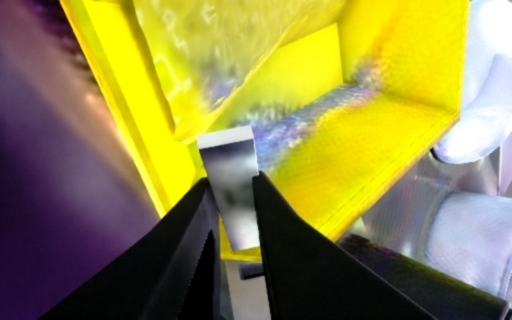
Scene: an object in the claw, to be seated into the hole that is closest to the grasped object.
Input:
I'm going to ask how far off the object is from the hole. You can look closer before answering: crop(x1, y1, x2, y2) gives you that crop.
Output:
crop(180, 160, 320, 300)
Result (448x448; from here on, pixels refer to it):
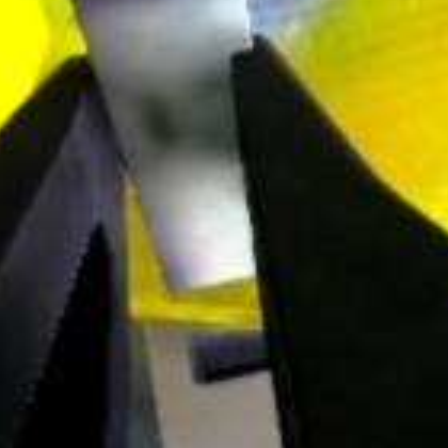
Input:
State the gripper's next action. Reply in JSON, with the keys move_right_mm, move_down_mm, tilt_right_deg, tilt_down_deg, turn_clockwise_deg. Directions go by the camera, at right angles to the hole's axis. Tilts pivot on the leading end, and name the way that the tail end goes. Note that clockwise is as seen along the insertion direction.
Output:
{"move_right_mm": 1.7, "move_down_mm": 3.8, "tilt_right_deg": 2, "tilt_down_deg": 11, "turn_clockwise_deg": 0}
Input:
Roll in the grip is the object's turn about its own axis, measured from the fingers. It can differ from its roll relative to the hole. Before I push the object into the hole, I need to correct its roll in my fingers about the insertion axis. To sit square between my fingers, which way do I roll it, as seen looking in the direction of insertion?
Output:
Clockwise
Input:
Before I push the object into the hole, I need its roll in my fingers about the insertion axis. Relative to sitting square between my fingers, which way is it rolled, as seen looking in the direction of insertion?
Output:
Counterclockwise
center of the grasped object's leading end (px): [219, 263]
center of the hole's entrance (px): [245, 348]
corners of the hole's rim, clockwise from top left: [185, 334], [294, 310], [306, 361], [193, 386]
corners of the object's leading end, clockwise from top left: [159, 256], [271, 233], [280, 269], [165, 294]
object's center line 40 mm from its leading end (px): [172, 49]
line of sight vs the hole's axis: 10°
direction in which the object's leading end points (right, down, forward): [0.08, 0.64, 0.77]
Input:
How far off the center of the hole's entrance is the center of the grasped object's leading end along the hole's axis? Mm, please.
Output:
Can't tell exactly when looking along the axis: roughly 23 to 40 mm. A look from the side would settle it.
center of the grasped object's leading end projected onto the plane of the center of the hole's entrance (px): [232, 319]
